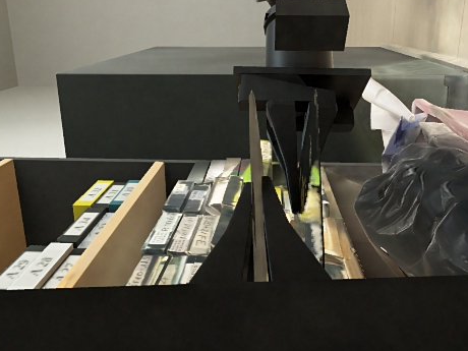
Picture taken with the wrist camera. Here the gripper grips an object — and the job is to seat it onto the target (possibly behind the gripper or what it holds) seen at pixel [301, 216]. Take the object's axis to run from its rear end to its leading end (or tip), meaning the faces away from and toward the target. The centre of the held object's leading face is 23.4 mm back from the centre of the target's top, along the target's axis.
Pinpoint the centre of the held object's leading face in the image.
[263, 209]
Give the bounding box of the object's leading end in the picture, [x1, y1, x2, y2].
[255, 92, 268, 343]
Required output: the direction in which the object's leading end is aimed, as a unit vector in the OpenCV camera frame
[1.00, -0.05, -0.03]
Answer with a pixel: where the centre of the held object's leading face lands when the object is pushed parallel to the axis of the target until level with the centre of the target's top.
[303, 210]
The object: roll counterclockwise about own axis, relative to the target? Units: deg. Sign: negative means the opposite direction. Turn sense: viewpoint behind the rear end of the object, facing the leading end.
-13
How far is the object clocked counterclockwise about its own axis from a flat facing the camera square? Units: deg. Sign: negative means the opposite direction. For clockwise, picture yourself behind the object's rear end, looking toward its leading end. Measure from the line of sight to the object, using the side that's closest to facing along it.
1
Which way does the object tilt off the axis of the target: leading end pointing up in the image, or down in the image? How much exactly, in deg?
Up, 3 degrees
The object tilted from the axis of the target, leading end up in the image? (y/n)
Yes
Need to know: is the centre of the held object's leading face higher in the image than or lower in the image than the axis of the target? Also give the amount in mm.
Higher, 3.6 mm
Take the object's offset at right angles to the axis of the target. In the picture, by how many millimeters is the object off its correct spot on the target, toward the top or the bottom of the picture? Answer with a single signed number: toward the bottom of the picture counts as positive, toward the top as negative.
-3.6 mm
